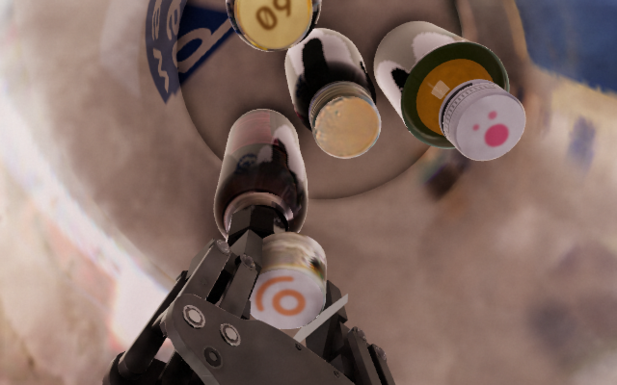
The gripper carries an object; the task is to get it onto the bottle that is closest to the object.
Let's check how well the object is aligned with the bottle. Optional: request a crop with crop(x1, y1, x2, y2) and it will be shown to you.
crop(180, 160, 380, 360)
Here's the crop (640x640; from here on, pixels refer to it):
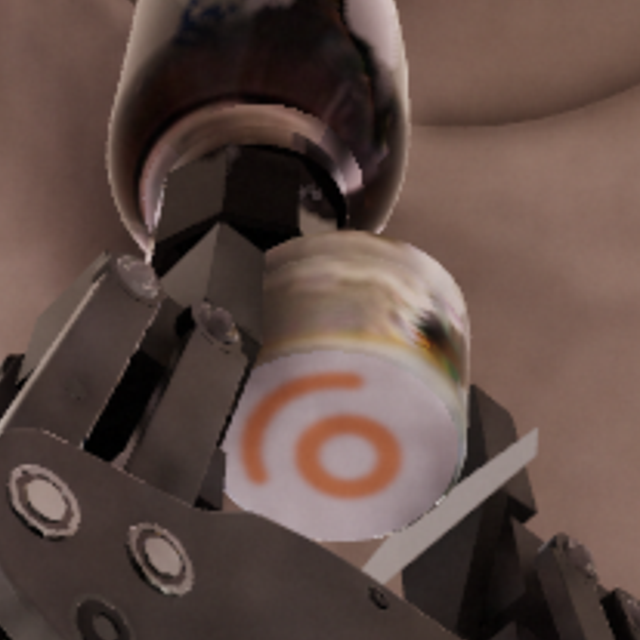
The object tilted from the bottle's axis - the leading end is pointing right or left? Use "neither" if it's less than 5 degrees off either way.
neither
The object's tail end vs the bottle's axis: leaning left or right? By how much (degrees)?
Left, 4 degrees
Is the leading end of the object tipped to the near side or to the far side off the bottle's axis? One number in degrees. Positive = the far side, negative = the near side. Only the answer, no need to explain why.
+1
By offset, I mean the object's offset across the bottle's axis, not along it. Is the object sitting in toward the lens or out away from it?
in
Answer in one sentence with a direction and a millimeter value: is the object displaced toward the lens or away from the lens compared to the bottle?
It is displaced 3.0 mm toward the lens.
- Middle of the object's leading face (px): (343, 335)
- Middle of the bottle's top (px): (237, 293)
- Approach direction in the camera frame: [-0.06, -0.48, 0.88]
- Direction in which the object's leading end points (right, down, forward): [0.00, -0.46, 0.89]
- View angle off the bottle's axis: 36 degrees
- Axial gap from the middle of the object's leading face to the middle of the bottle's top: 12.5 mm
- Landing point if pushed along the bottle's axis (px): (341, 277)
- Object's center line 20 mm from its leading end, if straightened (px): (346, 444)
